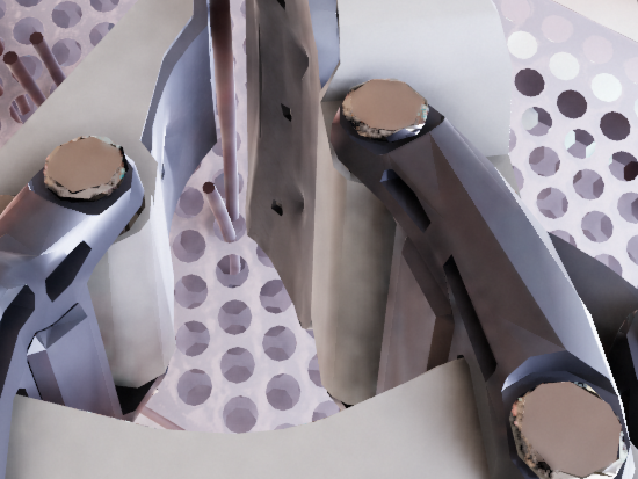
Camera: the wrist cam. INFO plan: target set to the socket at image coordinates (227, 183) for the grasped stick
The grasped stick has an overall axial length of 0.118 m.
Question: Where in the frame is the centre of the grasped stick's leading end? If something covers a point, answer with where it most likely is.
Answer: (232, 214)
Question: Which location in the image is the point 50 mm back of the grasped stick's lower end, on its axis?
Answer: (228, 148)
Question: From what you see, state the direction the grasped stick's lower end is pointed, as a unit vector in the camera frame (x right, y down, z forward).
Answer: [-0.03, 0.40, 0.91]
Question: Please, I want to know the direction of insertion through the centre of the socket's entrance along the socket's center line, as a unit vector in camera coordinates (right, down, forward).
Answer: [-0.03, 0.40, 0.92]
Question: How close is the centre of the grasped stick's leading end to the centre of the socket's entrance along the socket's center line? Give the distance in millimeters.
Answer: 4 mm
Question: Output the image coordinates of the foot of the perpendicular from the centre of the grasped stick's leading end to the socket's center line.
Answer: (227, 178)
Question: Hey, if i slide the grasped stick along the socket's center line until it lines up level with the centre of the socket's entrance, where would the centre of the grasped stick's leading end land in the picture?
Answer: (232, 219)
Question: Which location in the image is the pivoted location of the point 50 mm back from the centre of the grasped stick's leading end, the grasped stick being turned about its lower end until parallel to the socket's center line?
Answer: (230, 150)
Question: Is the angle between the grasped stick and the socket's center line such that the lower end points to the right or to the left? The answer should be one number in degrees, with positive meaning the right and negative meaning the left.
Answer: 0
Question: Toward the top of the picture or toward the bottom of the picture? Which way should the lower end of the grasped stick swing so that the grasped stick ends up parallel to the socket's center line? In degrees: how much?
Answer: 0°
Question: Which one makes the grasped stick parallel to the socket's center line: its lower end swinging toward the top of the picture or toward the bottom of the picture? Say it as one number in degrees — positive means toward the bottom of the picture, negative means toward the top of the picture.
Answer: 0
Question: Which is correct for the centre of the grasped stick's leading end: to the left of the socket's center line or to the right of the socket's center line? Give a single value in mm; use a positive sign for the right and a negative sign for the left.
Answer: 1
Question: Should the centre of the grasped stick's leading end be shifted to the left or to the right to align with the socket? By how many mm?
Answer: Left, 1 mm
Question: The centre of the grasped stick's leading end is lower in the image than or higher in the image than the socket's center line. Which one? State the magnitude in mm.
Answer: Lower, 9 mm
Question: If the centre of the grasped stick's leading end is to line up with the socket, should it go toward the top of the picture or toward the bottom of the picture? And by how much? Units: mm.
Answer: Up, 9 mm
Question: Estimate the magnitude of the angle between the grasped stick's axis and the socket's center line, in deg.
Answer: 1°
